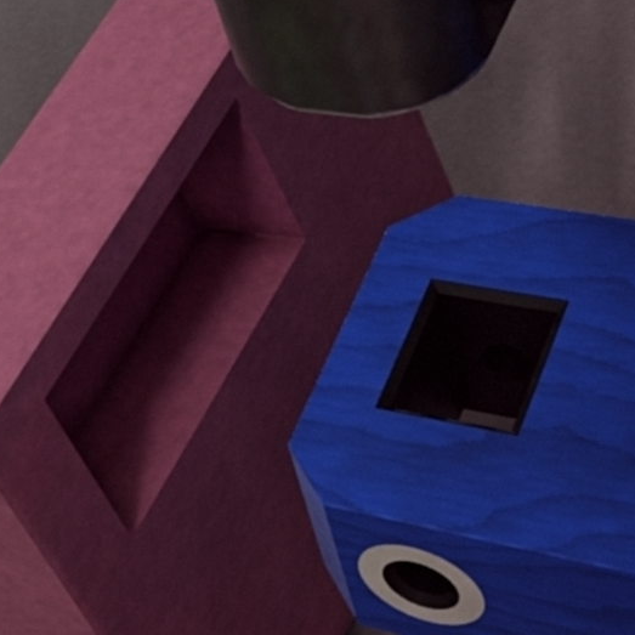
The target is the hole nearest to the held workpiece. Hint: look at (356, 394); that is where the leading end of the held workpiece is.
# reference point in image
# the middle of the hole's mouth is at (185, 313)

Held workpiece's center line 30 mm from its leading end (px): (565, 434)
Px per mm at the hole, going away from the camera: 3.9
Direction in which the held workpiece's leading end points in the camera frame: [-0.86, -0.13, 0.49]
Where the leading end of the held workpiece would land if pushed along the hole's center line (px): (218, 372)
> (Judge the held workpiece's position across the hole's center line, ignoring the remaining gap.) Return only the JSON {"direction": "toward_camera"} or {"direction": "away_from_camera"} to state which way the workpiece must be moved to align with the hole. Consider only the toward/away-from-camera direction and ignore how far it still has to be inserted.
{"direction": "toward_camera"}
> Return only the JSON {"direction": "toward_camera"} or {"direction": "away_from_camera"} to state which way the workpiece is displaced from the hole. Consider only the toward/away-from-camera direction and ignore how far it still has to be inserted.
{"direction": "away_from_camera"}
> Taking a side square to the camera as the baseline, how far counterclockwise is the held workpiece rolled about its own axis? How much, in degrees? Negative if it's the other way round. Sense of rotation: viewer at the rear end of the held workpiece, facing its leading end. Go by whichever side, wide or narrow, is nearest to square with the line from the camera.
-36
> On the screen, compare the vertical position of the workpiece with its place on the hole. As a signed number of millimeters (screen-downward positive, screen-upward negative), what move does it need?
-7.8 mm
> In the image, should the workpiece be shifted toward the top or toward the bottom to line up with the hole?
Toward the top
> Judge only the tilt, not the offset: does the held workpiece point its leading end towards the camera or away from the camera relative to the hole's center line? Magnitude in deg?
Towards, 10 degrees
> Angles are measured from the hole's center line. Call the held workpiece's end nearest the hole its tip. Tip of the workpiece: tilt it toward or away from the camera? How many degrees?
Away, 10°
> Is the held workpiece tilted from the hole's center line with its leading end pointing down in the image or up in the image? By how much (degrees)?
Up, 2 degrees
